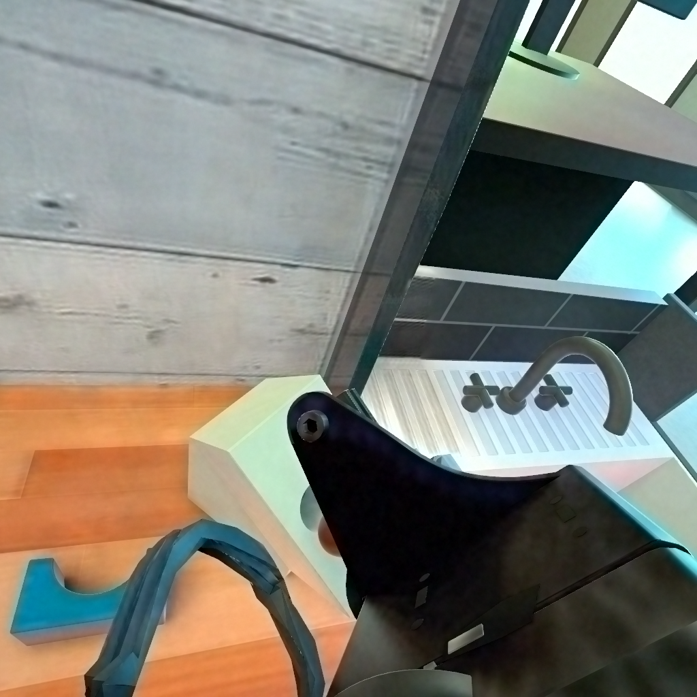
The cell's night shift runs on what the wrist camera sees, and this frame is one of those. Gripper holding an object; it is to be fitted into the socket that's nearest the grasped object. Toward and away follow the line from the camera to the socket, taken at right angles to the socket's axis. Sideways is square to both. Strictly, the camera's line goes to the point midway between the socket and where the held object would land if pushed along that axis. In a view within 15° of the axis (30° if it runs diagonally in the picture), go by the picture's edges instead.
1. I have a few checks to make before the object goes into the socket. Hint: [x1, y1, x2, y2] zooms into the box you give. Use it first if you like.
[210, 460, 380, 630]
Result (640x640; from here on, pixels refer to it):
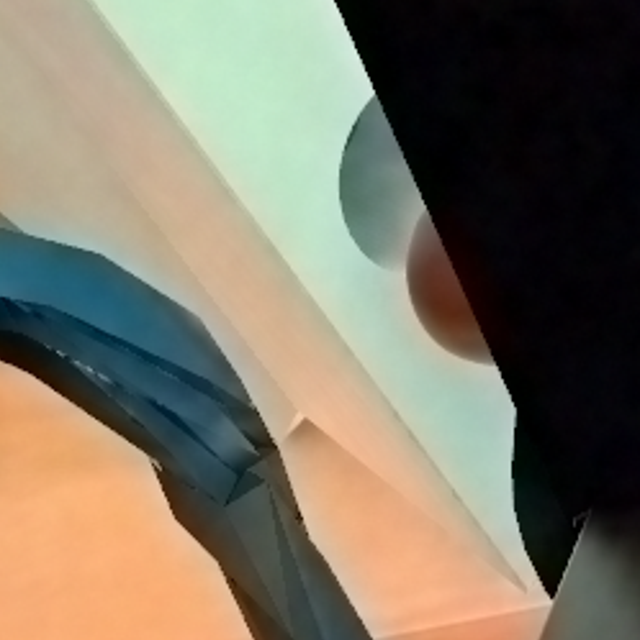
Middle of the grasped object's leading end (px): (455, 272)
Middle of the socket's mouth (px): (431, 168)
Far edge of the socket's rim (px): (506, 206)
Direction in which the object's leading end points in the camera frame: [-0.73, 0.36, 0.59]
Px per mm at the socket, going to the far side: 7.4
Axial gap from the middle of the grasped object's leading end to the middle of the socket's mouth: 13 mm
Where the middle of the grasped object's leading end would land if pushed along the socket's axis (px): (395, 240)
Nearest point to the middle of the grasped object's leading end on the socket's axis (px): (491, 195)
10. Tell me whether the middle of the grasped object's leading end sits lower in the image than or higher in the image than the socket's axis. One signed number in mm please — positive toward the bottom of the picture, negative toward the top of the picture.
9
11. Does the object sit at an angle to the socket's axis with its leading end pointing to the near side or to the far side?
Near side
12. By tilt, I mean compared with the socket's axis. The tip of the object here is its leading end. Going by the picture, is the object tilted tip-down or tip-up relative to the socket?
tip-down
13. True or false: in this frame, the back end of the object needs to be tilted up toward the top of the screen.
False
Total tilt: 24 degrees
